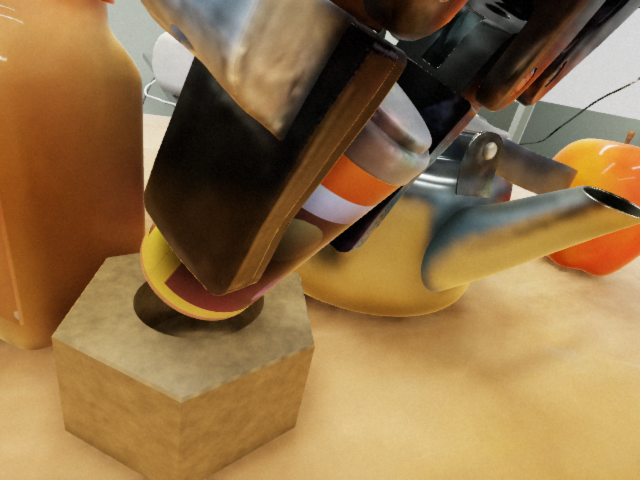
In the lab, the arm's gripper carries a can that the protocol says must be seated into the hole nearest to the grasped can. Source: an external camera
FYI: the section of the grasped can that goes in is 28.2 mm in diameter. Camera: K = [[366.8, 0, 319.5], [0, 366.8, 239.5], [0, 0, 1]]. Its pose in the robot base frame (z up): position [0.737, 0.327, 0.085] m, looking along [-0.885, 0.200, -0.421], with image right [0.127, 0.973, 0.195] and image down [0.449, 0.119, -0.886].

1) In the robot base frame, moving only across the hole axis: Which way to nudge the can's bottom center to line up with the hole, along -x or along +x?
-x

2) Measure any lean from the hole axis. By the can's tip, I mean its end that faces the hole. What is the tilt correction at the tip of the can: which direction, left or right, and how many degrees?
Right, 25.6°

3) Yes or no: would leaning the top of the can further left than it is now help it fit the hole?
yes

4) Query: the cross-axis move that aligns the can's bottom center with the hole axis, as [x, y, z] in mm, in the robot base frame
[-2.9, 0.6, 0.0]

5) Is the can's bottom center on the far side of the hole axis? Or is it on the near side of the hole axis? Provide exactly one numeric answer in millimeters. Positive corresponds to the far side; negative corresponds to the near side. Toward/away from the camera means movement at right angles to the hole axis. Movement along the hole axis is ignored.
-3

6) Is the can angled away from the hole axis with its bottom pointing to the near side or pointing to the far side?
Far side

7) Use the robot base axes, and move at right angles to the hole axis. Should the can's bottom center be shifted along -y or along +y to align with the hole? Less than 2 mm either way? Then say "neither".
neither

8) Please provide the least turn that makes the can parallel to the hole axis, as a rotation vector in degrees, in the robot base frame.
[29, -19, 0]

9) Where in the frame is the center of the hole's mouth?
(202, 297)

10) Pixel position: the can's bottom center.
(200, 268)

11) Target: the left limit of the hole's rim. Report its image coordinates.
(134, 295)

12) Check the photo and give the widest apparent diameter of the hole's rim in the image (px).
130

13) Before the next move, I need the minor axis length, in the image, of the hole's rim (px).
73

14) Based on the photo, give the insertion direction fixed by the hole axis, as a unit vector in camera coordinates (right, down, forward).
[-0.19, 0.89, 0.42]

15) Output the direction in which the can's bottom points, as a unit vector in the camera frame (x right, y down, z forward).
[-0.66, 0.54, 0.53]

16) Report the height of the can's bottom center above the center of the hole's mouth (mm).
10

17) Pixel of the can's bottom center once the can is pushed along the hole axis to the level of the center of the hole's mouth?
(197, 304)
